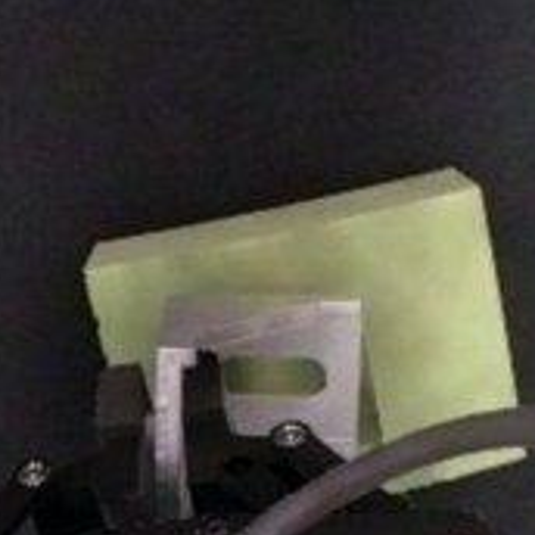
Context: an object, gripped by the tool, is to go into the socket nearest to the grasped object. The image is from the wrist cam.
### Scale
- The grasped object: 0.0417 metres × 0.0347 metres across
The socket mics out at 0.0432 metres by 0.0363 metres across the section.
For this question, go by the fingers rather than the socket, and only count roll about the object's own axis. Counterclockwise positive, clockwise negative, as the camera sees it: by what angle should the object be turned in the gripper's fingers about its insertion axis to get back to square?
12°
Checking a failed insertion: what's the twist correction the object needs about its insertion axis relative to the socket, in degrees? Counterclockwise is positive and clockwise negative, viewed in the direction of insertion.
13°
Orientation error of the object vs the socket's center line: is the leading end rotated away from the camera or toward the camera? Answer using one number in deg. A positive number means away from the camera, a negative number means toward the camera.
1
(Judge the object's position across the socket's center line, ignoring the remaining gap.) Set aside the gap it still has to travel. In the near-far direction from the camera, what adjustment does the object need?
Move it farther from the camera.
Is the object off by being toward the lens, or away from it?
Toward the lens, 8.8 mm.
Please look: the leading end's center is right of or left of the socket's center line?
left
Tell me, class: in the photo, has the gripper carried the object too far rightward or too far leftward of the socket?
It has carried it too far leftward.
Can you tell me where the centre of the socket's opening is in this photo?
(272, 389)
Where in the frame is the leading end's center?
(258, 368)
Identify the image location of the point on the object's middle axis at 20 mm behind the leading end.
(263, 402)
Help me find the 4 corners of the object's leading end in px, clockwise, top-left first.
(171, 349), (346, 351), (344, 386), (171, 384)
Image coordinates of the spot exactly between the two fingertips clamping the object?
(168, 394)
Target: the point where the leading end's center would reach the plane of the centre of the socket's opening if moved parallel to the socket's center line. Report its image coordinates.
(256, 353)
